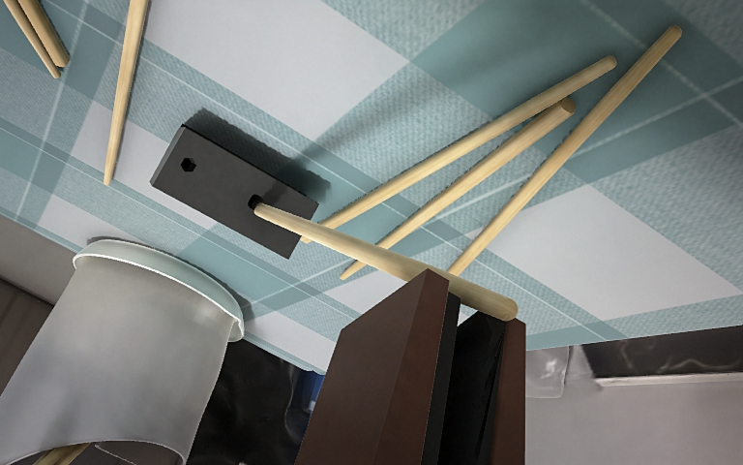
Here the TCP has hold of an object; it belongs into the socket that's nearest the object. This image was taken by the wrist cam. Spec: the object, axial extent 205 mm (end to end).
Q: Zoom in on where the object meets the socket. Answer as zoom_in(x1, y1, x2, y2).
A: zoom_in(200, 150, 300, 250)
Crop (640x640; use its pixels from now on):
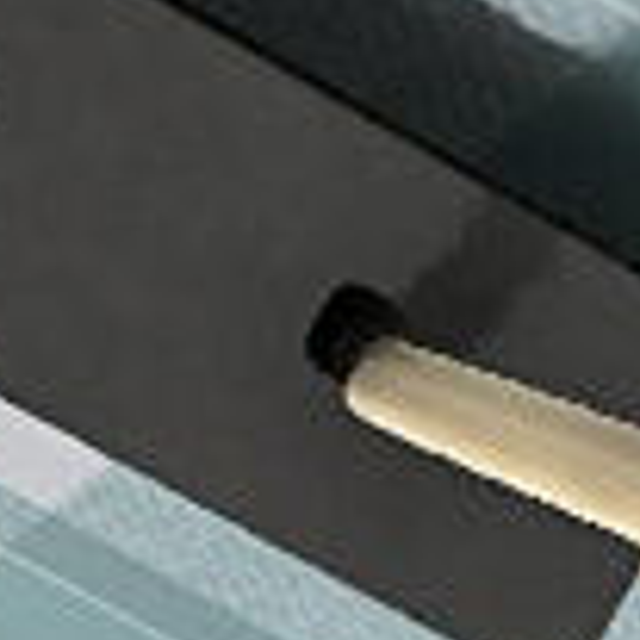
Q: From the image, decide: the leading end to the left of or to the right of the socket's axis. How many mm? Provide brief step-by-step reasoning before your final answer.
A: Leading end at (392, 385), socket at (361, 338)
Gap along the axis ≈ 2.8 mm
Pushed straight in, it lands at (384, 380)
Its miss has a component of 21.9 px to the right
Scale that way ≈ 16.3 px/mm
Offset = 21.9 / 16.3 = 1.3 mm
=> 1.3 mm right
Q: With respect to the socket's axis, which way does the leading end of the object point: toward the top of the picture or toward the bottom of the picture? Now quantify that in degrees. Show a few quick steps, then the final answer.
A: Leading end at (392, 385)
50 mm back along its center line: (565, 455)
If it were straight, that would be at (555, 481)
The difference has a component of 25.3 px toward the top of the picture
At about 19.3 px/mm, that's 25.3 / 19.3 = 1.3 mm
Its tail end leans asin(1.3 / 50) = 1° that way, so its leading end points toward the bottom of the picture
=> 1 degree down
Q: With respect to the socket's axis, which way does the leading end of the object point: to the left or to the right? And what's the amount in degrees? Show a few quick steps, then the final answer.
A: Leading end at (392, 385)
50 mm back along its center line: (565, 455)
If it were straight, that would be at (555, 481)
The difference has a component of 10.0 px to the right
At about 19.16 px/mm, that's 10.0 / 19.16 = 0.5 mm
Its tail end leans asin(0.5 / 50) = 1° that way, so its leading end points to the left
=> 1 degree left
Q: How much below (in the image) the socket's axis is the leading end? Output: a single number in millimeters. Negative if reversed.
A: 2.6
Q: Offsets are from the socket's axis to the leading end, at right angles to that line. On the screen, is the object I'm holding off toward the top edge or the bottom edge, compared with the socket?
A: bottom
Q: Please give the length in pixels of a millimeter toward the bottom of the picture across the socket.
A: 16.3
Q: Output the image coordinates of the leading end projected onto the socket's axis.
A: (369, 342)
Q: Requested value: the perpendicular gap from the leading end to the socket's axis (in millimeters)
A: 3.0
